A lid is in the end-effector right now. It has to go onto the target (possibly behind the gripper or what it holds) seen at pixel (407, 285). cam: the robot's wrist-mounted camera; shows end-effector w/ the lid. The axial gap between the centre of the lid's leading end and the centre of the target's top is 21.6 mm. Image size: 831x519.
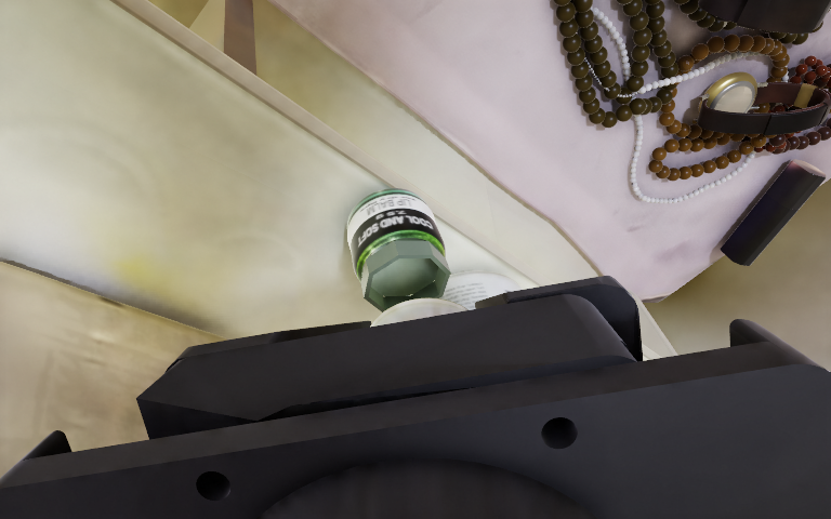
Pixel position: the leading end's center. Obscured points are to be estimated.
(424, 340)
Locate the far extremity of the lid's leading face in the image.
(434, 377)
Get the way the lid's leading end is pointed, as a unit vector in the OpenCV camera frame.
[-0.06, -0.62, 0.78]
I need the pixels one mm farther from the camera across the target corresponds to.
2.2
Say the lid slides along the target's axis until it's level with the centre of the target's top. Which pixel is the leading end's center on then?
(408, 284)
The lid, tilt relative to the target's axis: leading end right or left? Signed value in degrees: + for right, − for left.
7.7
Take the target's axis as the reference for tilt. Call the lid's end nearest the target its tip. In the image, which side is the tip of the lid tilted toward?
Right
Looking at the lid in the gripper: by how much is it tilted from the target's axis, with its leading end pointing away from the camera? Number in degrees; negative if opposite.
8.1
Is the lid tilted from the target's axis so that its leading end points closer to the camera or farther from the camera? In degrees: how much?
Farther, 8.1 degrees
